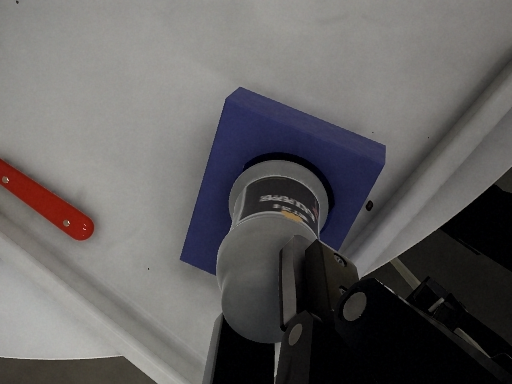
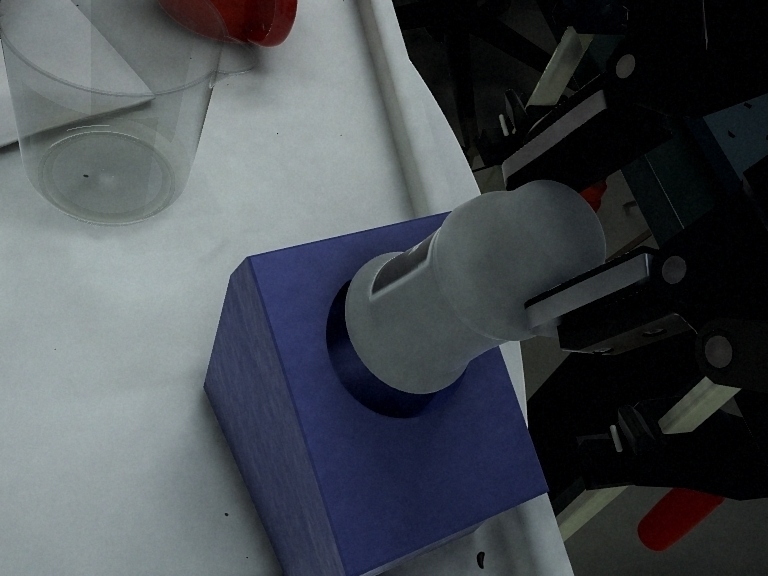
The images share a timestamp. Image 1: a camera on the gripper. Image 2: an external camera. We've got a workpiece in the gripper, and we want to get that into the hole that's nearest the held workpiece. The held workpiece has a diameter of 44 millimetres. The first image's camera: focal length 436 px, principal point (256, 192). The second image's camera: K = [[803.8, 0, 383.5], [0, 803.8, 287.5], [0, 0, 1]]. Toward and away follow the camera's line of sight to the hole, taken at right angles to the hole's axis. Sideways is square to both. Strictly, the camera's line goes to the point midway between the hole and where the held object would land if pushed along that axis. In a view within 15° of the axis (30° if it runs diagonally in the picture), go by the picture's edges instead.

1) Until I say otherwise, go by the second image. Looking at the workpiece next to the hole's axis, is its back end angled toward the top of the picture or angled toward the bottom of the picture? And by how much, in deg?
3° up
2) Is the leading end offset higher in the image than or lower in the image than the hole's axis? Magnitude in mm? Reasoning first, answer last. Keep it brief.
Leading end at (408, 323), hole at (400, 339)
Gap along the axis ≈ 9.6 mm
Pushed straight in, it lands at (395, 329)
Its miss has a component of 10.8 px toward the top of the picture
Scale that way ≈ 3.21 px/mm
Offset = 10.8 / 3.21 = 3.4 mm
=> 3.4 mm higher
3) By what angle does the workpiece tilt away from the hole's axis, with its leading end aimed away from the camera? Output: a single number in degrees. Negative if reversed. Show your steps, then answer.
If it were straight, the workpiece would be seen about 28° from end-on
It's seen about 37° from end-on
Its back end leans 37 - 28 = 9° further from the camera, so its leading end points nearer to the camera
=> -9
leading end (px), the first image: (278, 204)
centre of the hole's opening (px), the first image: (281, 200)
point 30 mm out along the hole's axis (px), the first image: (266, 235)
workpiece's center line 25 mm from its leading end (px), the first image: (274, 234)
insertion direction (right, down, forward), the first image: [0.26, -0.45, 0.85]
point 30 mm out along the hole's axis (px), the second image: (445, 318)
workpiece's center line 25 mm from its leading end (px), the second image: (455, 295)
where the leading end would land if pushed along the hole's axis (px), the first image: (282, 194)
